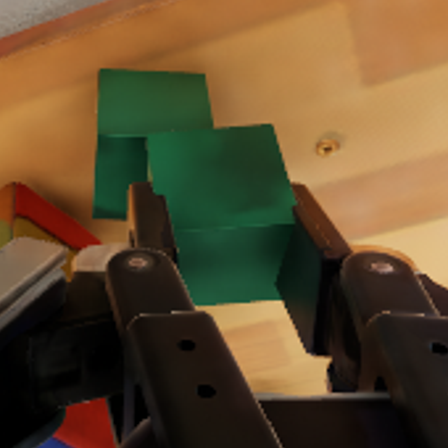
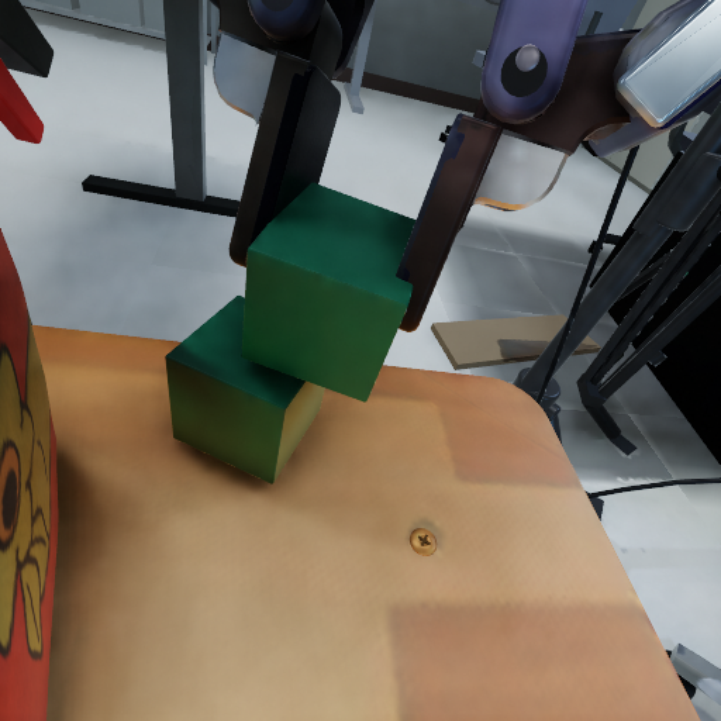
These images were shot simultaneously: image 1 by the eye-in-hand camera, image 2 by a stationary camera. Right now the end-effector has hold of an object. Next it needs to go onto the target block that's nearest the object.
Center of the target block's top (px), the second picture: [258, 344]
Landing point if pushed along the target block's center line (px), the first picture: [206, 161]
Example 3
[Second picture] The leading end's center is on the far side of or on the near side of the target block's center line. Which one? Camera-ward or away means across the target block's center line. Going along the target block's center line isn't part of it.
Far side
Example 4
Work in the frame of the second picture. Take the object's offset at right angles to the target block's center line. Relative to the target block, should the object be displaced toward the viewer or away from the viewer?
Toward the viewer
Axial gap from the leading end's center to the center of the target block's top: 3.2 mm
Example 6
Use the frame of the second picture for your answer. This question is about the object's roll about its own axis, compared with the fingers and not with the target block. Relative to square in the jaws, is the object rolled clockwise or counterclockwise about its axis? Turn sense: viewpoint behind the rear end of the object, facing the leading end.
Counterclockwise
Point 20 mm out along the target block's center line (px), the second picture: [265, 271]
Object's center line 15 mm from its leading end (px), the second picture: [335, 290]
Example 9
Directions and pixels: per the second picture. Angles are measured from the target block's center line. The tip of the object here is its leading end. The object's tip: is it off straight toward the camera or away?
Away, by 7.0°.
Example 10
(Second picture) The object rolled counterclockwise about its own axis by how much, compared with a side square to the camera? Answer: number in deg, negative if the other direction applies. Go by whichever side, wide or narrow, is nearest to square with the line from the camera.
-7.9
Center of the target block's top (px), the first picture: [151, 182]
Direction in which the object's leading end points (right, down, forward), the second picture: [-0.23, 0.64, 0.73]
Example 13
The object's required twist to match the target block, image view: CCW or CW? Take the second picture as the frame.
CW
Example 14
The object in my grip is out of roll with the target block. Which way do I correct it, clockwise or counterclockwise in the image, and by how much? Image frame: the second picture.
Clockwise, by 7.0°.
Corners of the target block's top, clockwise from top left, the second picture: [162, 355], [237, 293], [338, 335], [285, 410]
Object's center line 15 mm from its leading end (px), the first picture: [217, 217]
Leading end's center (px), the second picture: [323, 337]
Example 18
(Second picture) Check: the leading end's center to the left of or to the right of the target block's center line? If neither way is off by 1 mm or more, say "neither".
Right
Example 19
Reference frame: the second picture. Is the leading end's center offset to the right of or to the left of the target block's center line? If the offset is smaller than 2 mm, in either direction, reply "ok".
Right
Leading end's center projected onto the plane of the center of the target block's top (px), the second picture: [321, 347]
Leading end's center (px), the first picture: [208, 169]
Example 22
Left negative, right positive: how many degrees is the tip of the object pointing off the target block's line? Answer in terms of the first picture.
-2.1°
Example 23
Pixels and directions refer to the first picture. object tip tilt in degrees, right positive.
-2.1
